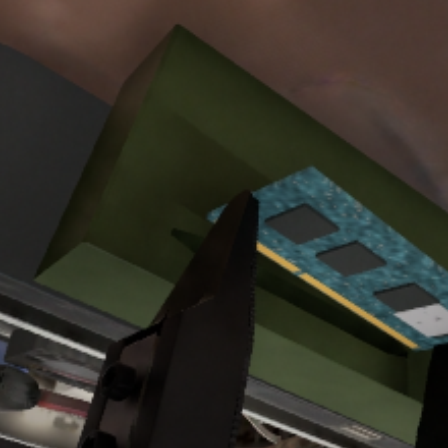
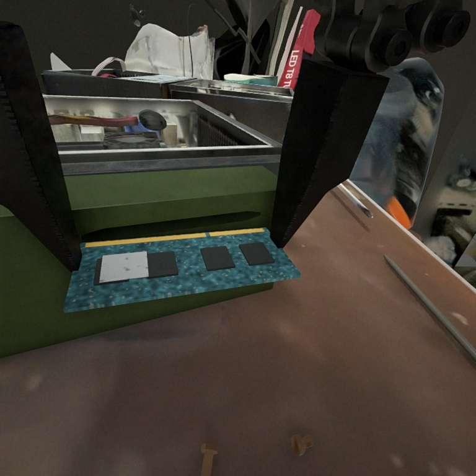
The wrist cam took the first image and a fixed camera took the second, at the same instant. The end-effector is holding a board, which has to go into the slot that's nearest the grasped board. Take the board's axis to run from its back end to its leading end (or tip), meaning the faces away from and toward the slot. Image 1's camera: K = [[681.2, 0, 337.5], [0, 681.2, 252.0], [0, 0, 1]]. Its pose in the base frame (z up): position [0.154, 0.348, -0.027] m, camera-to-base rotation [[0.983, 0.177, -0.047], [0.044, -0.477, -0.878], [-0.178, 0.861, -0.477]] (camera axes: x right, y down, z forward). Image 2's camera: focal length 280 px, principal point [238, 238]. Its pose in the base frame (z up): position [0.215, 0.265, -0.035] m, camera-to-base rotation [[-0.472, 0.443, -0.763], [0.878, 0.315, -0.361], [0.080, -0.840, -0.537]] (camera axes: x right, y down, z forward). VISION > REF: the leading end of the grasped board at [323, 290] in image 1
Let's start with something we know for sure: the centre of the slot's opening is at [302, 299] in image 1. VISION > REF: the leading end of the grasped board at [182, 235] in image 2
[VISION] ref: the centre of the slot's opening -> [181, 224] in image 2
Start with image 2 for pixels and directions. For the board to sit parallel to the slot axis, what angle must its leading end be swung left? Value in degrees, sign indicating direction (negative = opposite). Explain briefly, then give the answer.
Leading end at [182, 235]
20 mm back along its center line: [191, 269]
If it were straight, that would be at [198, 268]
The difference has a component of 6.7 px left
At about 3.22 px/mm, that's 6.7 / 3.22 = 2.1 mm
Its back end leans asin(2.1 / 20) = 6° that way, so its leading end points right
So: +6
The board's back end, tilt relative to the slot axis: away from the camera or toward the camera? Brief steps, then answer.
If it were straight, the board would be seen about 35° from end-on
It's seen about 34° from end-on
Its back end leans 35 - 34 = 1° toward the camera, so its leading end points away from the camera
So: toward
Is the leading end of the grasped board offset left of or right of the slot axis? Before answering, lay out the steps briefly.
Leading end at [182, 235], slot at [181, 224]
Gap along the axis ≈ 5.7 mm
Pushed straight in, it lands at [178, 228]
Its miss has a component of 4.7 px left
Scale that way ≈ 2.63 px/mm
Offset = 4.7 / 2.63 = 1.8 mm
So: left
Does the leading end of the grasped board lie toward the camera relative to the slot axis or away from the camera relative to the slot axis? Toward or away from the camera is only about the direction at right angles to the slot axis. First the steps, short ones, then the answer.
Image 2: leading end at [182, 235], slot at [181, 224]
Image 1: leading end at [323, 290], slot at [302, 299]
Let g be the gap along the axis, d the offset away from image 2's camera, and s the offset to the right in image 2
s ≈ -1.8 mm
In image 2 it looks 3.8 mm out along the axis: 0.54 g + 0.84 d + 0.01 s = 3.8
In image 1 it looks -0.3 mm across the axis (down is positive): -0.95 d - 0.32 s = -0.3
Solving: g = 5.6 mm, d = 0.9 mm
So: away
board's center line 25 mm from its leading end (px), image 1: [411, 266]
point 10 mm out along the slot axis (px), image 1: [330, 289]
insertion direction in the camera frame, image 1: [-0.64, 0.27, 0.72]
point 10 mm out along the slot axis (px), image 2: [188, 237]
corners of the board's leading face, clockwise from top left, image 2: [79, 242], [266, 227], [265, 229], [80, 245]
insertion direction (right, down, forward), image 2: [-0.41, -0.52, 0.75]
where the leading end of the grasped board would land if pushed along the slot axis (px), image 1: [308, 296]
